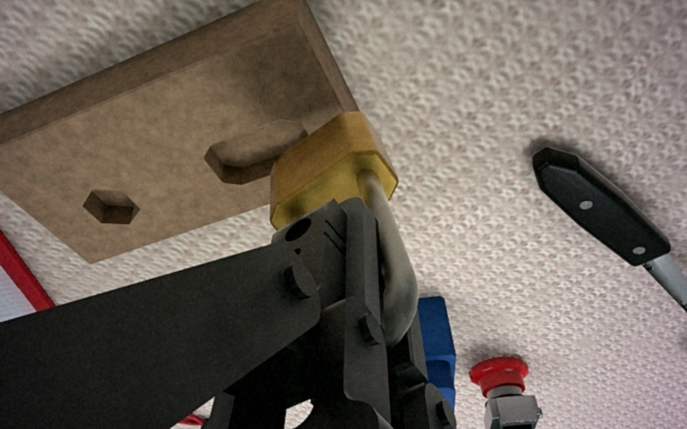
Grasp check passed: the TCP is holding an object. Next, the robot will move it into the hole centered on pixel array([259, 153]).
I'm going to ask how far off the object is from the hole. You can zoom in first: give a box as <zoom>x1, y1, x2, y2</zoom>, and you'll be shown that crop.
<zoom>180, 0, 570, 390</zoom>
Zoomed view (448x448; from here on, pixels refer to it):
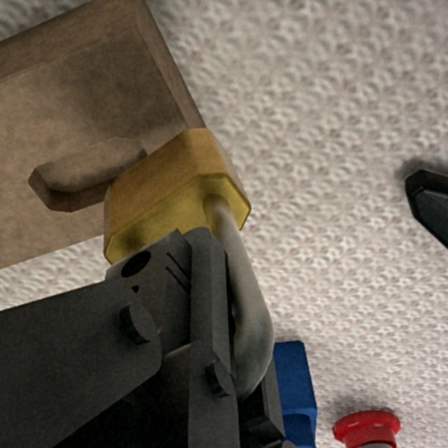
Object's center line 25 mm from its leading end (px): [174, 220]
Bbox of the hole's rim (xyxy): [28, 138, 155, 211]
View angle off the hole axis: 41 degrees
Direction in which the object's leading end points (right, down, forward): [-0.10, -0.49, 0.87]
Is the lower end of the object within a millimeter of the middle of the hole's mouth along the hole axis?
No
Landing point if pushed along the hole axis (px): [165, 135]
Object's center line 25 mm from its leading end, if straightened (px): [170, 245]
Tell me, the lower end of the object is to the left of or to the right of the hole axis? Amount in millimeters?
Right, 22 mm
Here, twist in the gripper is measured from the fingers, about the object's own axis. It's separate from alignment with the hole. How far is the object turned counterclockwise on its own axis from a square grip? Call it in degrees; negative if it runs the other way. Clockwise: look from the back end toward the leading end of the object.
1
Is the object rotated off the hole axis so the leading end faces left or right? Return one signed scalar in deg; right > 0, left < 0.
-2
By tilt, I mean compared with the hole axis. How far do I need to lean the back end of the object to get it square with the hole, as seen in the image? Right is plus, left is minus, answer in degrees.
-2°
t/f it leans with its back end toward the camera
true
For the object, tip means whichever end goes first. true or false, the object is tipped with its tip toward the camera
false
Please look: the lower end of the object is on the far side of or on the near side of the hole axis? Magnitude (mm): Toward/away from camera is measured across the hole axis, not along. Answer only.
Near side, 17 mm
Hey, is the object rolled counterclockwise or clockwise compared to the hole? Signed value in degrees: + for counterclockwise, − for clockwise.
11
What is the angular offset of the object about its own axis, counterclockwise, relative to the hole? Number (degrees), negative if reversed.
11
